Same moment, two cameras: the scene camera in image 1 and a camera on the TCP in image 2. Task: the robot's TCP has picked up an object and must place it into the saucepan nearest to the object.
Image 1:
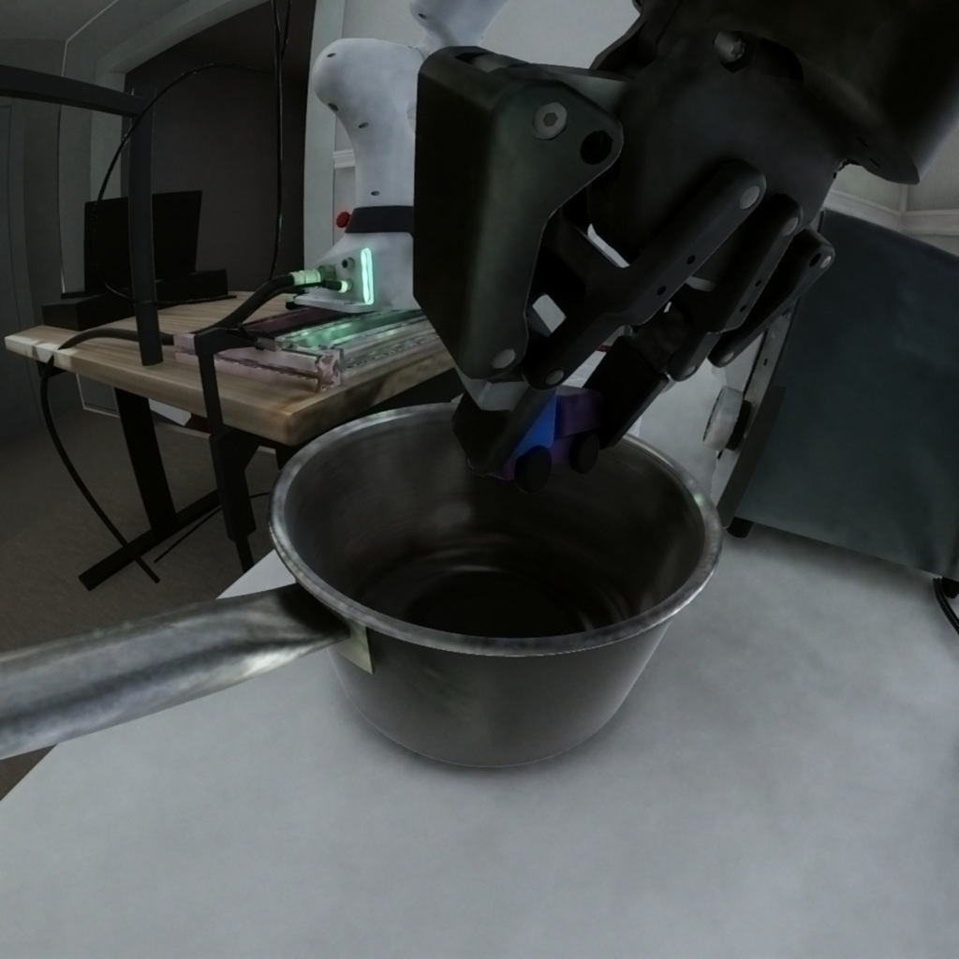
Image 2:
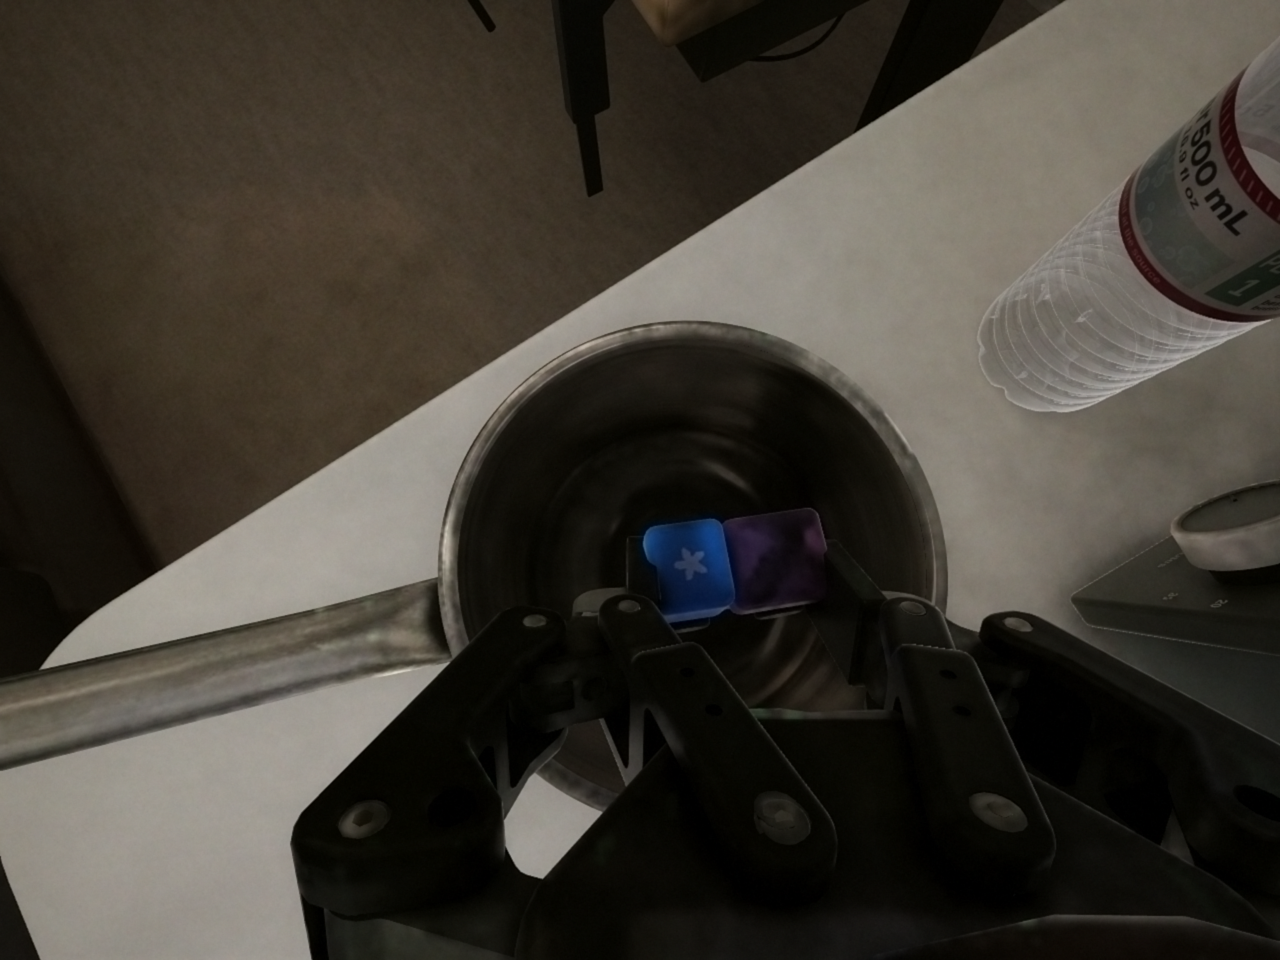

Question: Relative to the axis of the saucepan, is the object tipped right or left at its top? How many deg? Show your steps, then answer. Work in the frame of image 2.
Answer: Leading end at (719, 581)
30 mm back along its center line: (739, 557)
If it were straight, that would be at (732, 576)
The difference has a component of 7.9 px right
At about 4.0 px/mm, that's 7.9 / 4.0 = 2.0 mm
Its top leans asin(2.0 / 30) = 4° that way, so its leading end points left
=> 4° right

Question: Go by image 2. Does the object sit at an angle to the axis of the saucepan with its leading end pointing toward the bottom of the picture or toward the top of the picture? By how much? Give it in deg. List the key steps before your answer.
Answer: Leading end at (719, 581)
30 mm back along its center line: (739, 557)
If it were straight, that would be at (732, 576)
The difference has a component of 18.4 px toward the top of the picture
At about 4.02 px/mm, that's 18.4 / 4.02 = 4.6 mm
Its top leans asin(4.6 / 30) = 9° that way, so its leading end points toward the bottom of the picture
=> 9° down

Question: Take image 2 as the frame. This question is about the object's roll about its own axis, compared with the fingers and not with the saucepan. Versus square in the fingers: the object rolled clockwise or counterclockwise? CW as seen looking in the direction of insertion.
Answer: counterclockwise

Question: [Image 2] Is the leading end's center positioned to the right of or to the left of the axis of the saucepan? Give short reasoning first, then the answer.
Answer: Leading end at (719, 581), saucepan at (690, 554)
Gap along the axis ≈ 3.4 mm
Pushed straight in, it lands at (718, 581)
Its miss has a component of 26.7 px right
Scale that way ≈ 3.29 px/mm
Offset = 26.7 / 3.29 = 8.1 mm
=> right

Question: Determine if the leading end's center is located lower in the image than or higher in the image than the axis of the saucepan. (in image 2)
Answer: lower

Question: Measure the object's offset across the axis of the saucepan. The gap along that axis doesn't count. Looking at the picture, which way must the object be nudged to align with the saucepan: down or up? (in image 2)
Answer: Up
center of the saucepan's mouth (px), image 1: (498, 478)
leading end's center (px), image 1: (533, 474)
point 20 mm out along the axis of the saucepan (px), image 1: (503, 424)
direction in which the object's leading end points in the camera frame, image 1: [-0.02, 0.94, 0.33]
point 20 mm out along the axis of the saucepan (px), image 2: (695, 547)
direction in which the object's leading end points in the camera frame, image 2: [-0.05, 0.35, 0.93]
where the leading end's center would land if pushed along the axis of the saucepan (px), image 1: (532, 483)

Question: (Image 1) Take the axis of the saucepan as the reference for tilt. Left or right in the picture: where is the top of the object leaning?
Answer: Left

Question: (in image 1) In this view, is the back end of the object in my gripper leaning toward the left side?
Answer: Yes
